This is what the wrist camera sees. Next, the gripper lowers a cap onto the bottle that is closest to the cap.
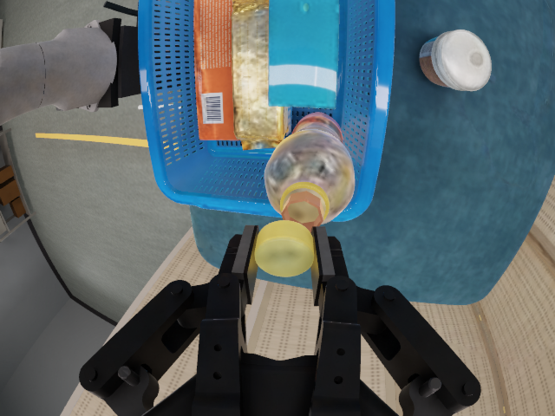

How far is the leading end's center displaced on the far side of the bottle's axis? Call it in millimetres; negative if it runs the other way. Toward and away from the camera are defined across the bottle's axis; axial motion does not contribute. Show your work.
Leading end at (285, 240), bottle at (302, 217)
Gap along the axis ≈ 15.2 mm
Pushed straight on, it lands at (289, 224)
Its miss has a component of 9.8 px away from the camera
Scale that way ≈ 1.45 px/mm
Offset = 9.8 / 1.45 = 6.8 mm
Answer: 6.8

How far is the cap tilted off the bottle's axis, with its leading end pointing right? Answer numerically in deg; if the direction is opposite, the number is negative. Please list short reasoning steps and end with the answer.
Leading end at (285, 240)
10 mm back along its center line: (284, 254)
If it were straight, that would be at (281, 252)
The difference has a component of 2.9 px right
At about 2.02 px/mm, that's 2.9 / 2.02 = 1.4 mm
Its rear end leans asin(1.4 / 10) = 8° that way, so its leading end points left
Answer: -8

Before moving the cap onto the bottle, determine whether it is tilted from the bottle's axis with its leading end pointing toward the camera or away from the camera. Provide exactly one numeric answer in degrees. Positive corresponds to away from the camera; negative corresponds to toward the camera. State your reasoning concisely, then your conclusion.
Leading end at (285, 240)
10 mm back along its center line: (284, 254)
If it were straight, that would be at (281, 252)
The difference has a component of 1.2 px away from the camera
At about 1.49 px/mm, that's 1.2 / 1.49 = 0.8 mm
Its rear end leans asin(0.8 / 10) = 5° that way, so its leading end points toward the camera
Answer: -5

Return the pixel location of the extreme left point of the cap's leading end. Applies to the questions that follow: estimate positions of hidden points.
(257, 236)

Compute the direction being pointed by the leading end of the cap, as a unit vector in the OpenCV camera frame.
[0.07, -0.59, 0.80]

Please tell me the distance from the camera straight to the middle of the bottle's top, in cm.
13.5 cm
